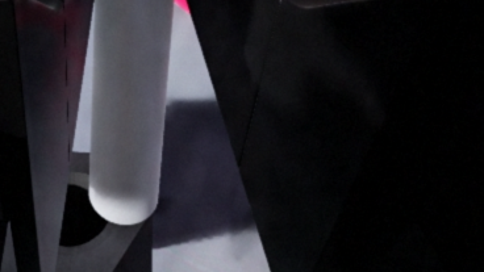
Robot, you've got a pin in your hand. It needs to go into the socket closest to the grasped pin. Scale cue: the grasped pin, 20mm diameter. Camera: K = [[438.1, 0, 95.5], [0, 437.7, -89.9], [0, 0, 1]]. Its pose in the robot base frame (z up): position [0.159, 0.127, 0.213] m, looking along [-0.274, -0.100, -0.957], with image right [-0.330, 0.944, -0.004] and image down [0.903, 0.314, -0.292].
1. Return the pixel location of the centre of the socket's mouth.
(71, 206)
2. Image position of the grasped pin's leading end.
(123, 192)
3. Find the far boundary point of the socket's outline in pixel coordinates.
(72, 172)
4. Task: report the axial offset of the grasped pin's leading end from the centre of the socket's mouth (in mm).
1.6 mm
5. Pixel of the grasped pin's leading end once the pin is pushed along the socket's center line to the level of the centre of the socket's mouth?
(123, 196)
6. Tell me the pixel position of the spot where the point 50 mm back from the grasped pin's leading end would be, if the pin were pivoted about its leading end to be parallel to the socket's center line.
(120, 40)
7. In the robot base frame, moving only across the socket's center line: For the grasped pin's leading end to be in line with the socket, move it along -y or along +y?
-y
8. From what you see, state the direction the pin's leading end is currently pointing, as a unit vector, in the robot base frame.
[0.80, 0.25, -0.54]
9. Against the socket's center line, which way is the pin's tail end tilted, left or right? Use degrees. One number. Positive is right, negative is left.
3
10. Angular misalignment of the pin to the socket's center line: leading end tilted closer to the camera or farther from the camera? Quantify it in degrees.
0°
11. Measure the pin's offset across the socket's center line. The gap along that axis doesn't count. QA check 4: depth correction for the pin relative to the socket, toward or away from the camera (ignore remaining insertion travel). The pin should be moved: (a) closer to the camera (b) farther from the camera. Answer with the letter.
a
